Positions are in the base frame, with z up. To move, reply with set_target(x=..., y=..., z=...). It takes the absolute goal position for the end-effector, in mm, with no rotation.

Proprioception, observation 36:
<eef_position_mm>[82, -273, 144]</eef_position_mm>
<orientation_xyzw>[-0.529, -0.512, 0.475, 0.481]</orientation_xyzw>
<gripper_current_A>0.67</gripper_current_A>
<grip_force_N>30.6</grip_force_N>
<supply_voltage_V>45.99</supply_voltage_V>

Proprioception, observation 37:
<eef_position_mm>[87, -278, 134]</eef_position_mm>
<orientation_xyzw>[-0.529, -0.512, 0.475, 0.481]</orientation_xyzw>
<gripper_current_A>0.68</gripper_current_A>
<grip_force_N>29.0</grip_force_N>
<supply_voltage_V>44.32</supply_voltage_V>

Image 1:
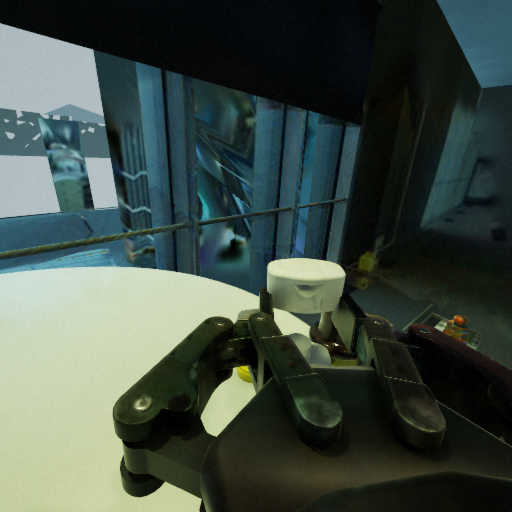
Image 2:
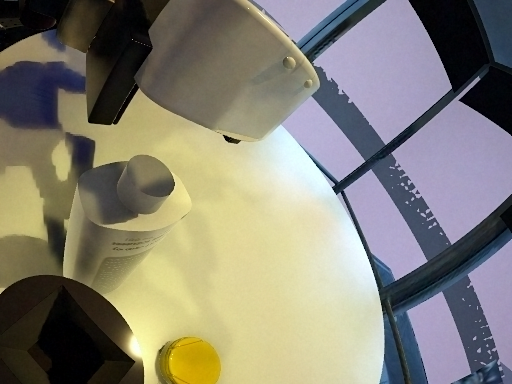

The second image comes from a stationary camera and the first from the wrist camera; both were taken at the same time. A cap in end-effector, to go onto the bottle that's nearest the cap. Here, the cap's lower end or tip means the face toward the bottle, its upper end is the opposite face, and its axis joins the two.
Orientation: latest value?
[-0.529, -0.512, 0.475, 0.481]
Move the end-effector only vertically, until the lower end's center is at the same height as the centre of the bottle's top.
set_target(x=87, y=-278, z=102)
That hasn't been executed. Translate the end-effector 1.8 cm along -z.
set_target(x=87, y=-278, z=116)
